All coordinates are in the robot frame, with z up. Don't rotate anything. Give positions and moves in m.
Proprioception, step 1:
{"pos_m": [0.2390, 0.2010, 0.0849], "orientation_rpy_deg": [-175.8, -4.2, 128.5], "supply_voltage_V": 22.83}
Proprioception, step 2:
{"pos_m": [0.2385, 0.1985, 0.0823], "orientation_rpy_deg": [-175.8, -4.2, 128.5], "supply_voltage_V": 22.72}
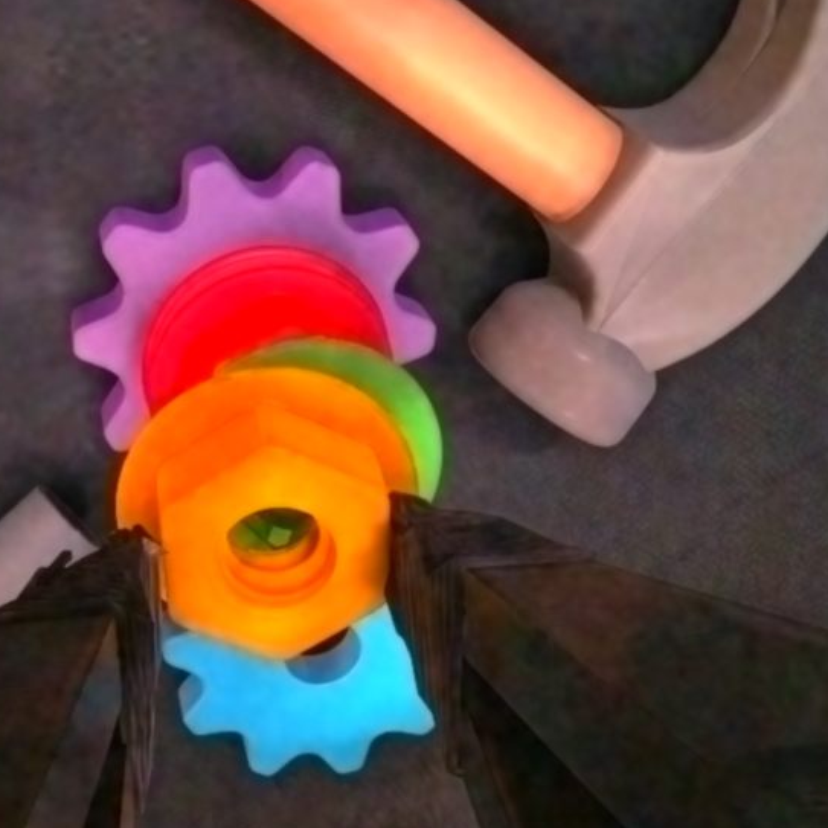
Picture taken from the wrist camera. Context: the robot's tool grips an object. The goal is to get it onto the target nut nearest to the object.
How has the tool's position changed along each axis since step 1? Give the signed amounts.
[-0.0005, -0.0025, -0.0026]

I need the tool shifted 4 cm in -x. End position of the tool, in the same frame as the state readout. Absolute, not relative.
[0.1985, 0.1985, 0.0823]

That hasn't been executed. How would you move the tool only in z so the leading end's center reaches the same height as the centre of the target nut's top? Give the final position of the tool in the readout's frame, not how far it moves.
[0.2385, 0.1985, 0.0714]
